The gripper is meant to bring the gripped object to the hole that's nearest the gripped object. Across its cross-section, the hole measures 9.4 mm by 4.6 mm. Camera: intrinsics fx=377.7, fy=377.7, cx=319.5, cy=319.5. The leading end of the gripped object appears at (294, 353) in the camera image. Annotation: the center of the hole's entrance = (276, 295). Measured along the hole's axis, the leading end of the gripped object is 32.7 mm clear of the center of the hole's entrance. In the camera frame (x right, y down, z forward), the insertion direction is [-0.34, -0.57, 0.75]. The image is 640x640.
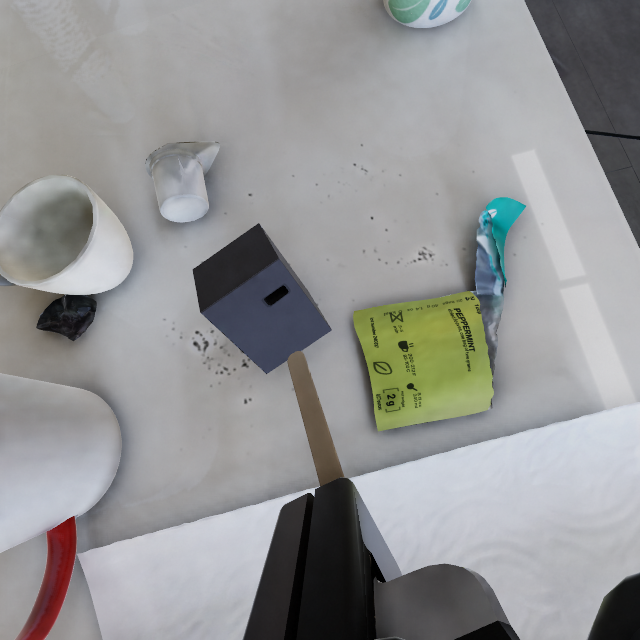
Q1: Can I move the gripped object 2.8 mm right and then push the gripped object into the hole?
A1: No. Swing the gripped object's back end 5 deg right and 2 deg to the far side, pivoting on its leading end. Then make that move, and push it straight in.

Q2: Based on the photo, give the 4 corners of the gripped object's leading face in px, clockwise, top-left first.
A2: (286, 357), (300, 348), (302, 350), (288, 359)

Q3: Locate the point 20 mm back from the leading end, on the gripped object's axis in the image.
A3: (308, 402)

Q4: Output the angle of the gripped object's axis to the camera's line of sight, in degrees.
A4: 42 deg

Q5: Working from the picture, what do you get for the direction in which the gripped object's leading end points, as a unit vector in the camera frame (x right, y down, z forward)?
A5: [-0.24, -0.58, 0.78]

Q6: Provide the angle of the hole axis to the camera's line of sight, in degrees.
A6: 35 deg

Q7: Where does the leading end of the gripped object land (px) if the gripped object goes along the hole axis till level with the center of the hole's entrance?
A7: (269, 298)

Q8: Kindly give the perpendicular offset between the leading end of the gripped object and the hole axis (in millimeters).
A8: 2.8 mm
